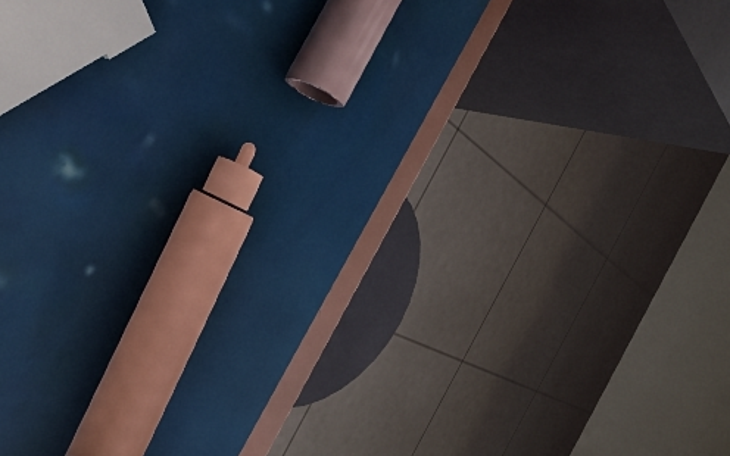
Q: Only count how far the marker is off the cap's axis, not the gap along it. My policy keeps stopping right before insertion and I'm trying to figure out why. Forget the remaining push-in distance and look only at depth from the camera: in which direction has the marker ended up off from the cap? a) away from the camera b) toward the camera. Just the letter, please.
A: b
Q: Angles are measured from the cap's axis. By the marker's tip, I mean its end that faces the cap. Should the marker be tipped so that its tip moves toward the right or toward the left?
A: Its tip should move toward the right.
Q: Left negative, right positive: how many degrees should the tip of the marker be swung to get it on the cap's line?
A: 3°
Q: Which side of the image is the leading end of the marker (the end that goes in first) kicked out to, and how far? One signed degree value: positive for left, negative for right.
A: 3°
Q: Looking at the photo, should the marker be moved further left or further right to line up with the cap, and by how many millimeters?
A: Further right, 5.6 mm
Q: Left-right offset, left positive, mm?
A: 5.6 mm
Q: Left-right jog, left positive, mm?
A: -5.6 mm
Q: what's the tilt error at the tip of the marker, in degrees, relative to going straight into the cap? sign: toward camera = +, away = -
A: -4°
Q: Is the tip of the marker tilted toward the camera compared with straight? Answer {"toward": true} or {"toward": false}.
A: {"toward": false}
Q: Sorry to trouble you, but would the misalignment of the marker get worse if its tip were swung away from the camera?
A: Yes
